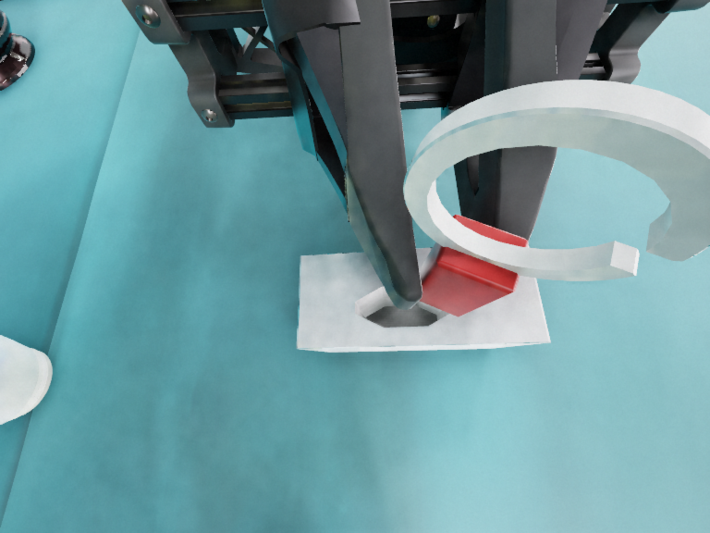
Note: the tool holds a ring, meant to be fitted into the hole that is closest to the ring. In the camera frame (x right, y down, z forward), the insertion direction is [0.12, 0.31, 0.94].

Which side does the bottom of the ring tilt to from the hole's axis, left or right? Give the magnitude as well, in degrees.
Left, 5.2°
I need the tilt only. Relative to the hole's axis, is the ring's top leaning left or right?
Right
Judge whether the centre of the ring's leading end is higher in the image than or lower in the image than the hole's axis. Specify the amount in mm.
Higher, 3 mm
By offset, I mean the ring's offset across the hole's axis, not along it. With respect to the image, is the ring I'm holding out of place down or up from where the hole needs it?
up
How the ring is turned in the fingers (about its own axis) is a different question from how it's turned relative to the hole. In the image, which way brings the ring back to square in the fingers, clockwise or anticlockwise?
anticlockwise
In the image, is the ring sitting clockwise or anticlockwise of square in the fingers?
clockwise
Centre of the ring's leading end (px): (441, 289)
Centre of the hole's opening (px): (404, 305)
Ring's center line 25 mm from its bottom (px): (476, 257)
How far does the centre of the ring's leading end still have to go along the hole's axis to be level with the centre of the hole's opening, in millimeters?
Unclear when looking along the axis: about 1 to 12 mm. A look from the side would help.
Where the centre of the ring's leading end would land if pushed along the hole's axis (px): (437, 295)
